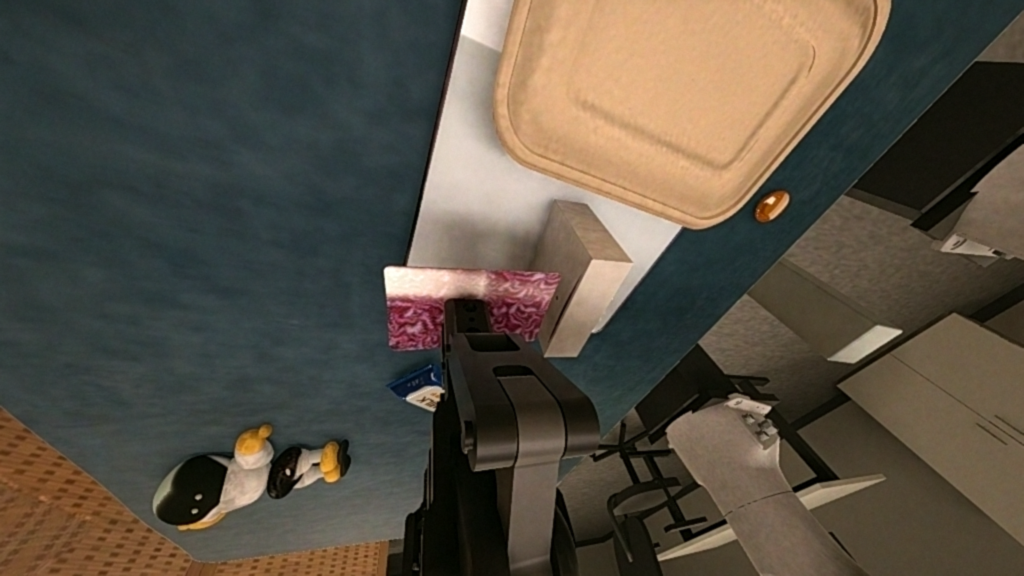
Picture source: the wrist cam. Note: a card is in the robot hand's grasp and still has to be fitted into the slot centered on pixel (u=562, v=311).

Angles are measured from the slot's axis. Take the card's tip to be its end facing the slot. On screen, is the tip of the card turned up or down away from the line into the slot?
up
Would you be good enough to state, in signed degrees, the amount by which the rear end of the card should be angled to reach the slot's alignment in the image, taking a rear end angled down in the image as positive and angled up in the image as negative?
-2°
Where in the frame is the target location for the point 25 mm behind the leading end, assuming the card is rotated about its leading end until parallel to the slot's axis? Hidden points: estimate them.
(506, 308)
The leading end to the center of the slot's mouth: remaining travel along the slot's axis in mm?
19.8 mm
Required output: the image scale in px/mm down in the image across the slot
1.5
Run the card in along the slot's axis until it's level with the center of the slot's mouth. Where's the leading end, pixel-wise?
(577, 310)
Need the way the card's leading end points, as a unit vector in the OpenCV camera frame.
[0.96, 0.02, 0.29]
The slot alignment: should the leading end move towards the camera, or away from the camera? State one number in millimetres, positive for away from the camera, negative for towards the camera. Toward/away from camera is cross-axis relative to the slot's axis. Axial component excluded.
19.5
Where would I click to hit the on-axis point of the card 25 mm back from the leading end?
(506, 310)
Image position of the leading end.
(547, 309)
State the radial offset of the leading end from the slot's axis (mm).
19.5
